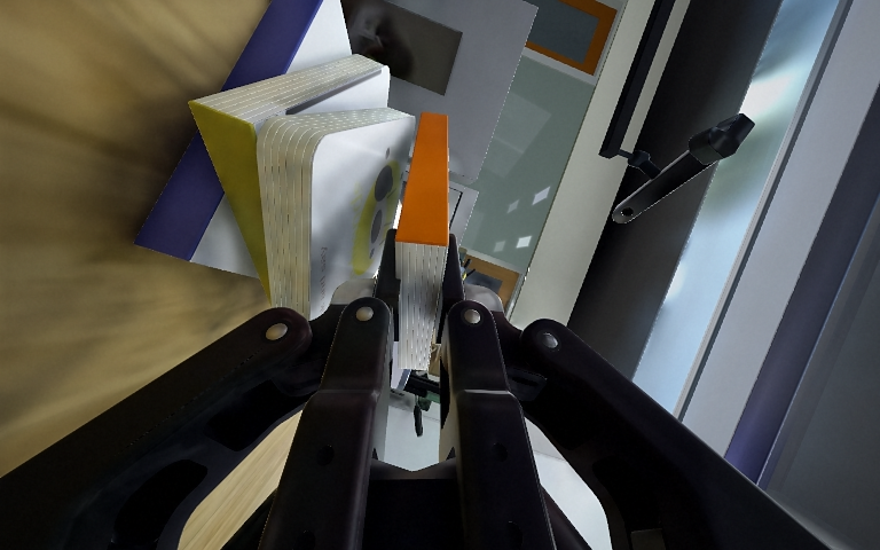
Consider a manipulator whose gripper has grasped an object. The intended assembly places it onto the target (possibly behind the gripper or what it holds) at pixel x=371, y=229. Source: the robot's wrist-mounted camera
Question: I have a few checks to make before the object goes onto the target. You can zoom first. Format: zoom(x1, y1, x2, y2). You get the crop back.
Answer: zoom(160, 10, 670, 520)
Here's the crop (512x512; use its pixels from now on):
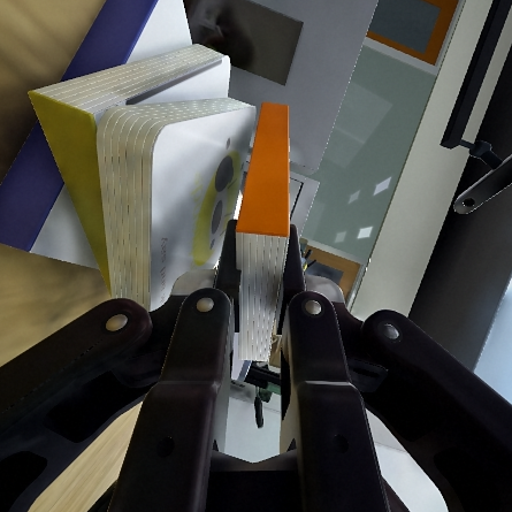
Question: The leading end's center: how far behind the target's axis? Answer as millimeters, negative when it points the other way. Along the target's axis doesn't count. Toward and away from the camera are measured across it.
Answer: 11.9
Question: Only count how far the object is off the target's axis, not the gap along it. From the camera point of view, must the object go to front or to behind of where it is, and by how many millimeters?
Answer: To front, 11.9 mm
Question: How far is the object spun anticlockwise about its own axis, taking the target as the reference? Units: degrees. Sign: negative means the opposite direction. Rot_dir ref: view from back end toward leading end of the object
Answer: 12
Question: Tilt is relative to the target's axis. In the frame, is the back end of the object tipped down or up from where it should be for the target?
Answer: up
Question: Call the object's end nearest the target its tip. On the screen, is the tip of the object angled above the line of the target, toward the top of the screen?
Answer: No
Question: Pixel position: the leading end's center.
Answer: x=249, y=232
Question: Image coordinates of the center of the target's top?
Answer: x=211, y=219
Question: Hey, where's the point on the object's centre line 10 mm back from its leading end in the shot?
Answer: x=268, y=234
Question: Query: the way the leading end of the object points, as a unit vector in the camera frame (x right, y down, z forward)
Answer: [-0.99, -0.08, -0.06]
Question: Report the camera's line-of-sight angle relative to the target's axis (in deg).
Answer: 76
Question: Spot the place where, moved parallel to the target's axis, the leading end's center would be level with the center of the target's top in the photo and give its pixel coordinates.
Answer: x=217, y=221
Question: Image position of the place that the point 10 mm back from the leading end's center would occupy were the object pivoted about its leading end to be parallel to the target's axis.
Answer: x=267, y=239
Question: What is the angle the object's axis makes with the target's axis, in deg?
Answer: 14
